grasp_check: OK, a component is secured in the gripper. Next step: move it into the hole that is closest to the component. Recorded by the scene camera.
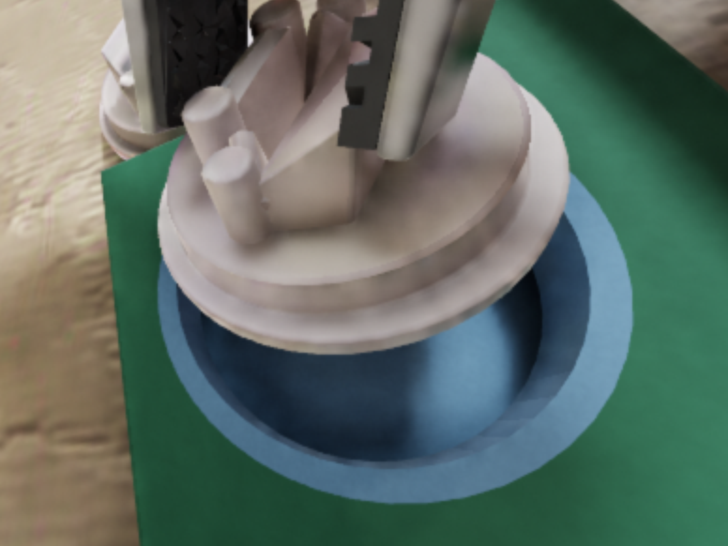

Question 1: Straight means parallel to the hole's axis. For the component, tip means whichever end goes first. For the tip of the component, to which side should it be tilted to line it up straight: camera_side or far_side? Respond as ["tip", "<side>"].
["tip", "far_side"]
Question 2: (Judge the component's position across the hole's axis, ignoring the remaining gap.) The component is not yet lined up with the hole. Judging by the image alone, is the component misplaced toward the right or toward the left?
Toward the left
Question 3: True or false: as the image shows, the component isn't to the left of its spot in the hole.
False
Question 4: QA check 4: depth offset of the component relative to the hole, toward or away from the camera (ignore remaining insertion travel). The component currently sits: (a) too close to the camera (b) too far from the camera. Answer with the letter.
b
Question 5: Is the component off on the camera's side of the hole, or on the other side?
the other side
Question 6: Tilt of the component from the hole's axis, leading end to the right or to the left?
right
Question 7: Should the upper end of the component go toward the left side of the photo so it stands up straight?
No
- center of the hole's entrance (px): (344, 263)
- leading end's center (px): (323, 187)
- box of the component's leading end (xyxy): [166, 72, 559, 356]
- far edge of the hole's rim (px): (336, 120)
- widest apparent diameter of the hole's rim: 414 px
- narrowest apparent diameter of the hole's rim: 350 px
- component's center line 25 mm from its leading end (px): (301, 72)
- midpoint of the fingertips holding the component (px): (286, 121)
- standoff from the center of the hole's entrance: 9.7 mm
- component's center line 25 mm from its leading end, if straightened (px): (314, 89)
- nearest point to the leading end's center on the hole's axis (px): (344, 243)
